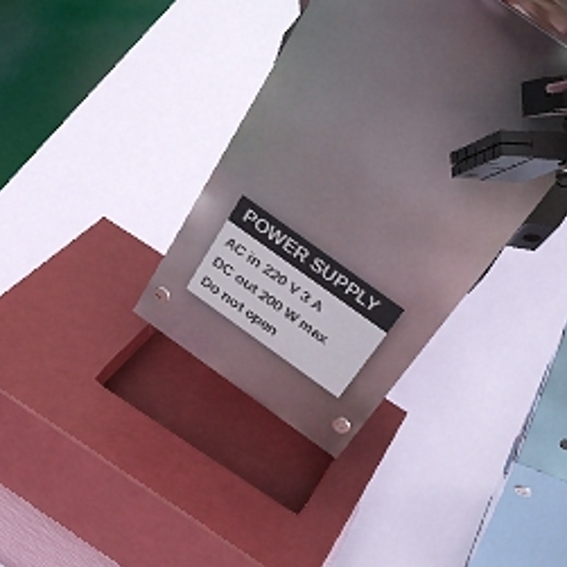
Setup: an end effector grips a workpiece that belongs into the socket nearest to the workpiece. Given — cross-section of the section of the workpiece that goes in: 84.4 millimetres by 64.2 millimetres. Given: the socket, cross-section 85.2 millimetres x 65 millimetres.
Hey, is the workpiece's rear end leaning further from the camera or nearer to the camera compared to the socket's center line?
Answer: Further
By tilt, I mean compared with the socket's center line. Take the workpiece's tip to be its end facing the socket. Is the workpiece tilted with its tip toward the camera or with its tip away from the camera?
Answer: It's tilted 3° with its tip toward the camera.
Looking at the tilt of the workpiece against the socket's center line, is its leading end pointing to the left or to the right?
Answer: Left
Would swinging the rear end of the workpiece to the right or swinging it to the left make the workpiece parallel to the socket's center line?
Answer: Left
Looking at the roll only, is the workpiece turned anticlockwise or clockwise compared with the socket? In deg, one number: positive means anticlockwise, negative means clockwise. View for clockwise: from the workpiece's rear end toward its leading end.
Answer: 0
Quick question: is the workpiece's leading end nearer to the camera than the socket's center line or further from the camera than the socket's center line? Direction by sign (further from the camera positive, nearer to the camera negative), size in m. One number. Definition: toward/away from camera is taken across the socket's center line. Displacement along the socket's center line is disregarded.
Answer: 0.0043
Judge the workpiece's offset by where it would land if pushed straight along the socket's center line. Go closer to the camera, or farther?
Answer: Closer.
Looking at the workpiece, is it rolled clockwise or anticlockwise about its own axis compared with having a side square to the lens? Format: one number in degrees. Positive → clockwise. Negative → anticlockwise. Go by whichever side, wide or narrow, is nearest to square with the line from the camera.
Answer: 3
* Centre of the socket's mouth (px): [233, 399]
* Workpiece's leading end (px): [267, 342]
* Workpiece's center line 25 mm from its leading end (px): [302, 292]
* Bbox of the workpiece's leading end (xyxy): [132, 242, 388, 458]
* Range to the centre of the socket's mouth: 42.3 cm
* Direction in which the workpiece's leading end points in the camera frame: [-0.46, 0.70, 0.55]
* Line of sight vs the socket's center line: 50 deg
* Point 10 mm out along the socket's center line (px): [243, 380]
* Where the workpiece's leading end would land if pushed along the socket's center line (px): [239, 393]
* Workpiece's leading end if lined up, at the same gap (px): [261, 347]
